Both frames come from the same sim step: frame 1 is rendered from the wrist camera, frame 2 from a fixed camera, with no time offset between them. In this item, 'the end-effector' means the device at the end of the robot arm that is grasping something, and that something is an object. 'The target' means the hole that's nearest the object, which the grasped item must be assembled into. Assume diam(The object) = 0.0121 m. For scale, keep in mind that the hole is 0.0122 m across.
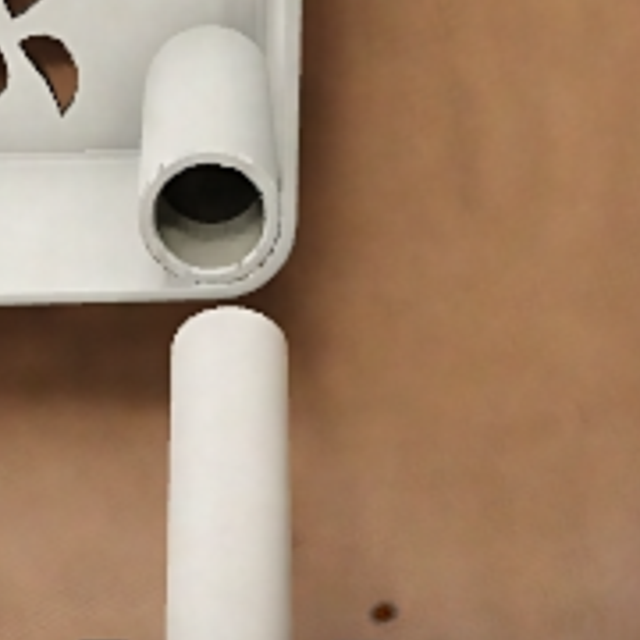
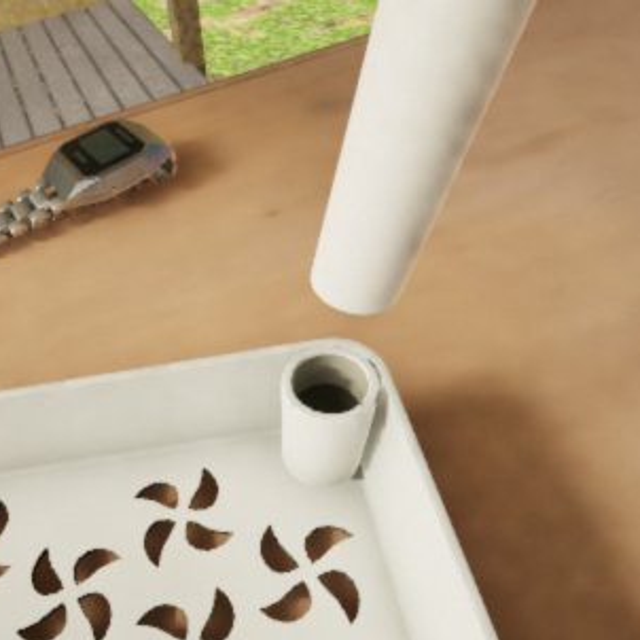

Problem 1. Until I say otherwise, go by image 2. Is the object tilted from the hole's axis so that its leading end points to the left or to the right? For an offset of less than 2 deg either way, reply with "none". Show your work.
Leading end at (354, 284)
20 mm back along its center line: (407, 133)
If it were straight, that would be at (378, 135)
The difference has a component of 29.1 px to the right
At about 10.22 px/mm, that's 29.1 / 10.22 = 2.8 mm
Its rear end leans asin(2.8 / 20) = 8° that way, so its leading end points to the left
Final answer: left
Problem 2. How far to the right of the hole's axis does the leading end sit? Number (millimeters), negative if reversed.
1.4
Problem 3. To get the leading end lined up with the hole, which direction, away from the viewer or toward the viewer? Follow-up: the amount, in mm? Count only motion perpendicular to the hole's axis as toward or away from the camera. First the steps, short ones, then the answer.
Image 2: leading end at (354, 284), hole at (330, 381)
Image 1: leading end at (229, 350), hole at (210, 220)
Let g be the gap along the axis, d the offset away from image 2's camera, and s the offset to the right in image 2
s ≈ 1.4 mm
In image 2 it looks 13.5 mm out along the axis: 0.6 g + 0.8 d - 0.01 s = 13.5
In image 1 it looks 2.1 mm across the axis (right is positive): 0.95 d - 0.32 s = 2.1
Solving: g = 18.9 mm, d = 2.7 mm
Final answer: toward, 2.7 mm
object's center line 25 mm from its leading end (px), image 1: (229, 548)
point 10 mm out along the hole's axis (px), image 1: (209, 277)
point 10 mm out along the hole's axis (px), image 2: (335, 341)
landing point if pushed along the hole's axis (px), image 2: (341, 369)
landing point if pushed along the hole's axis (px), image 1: (228, 239)
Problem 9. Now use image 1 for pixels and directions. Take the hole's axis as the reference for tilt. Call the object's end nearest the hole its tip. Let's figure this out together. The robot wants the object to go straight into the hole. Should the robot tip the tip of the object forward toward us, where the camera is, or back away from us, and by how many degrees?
Back away from us, 9 degrees.
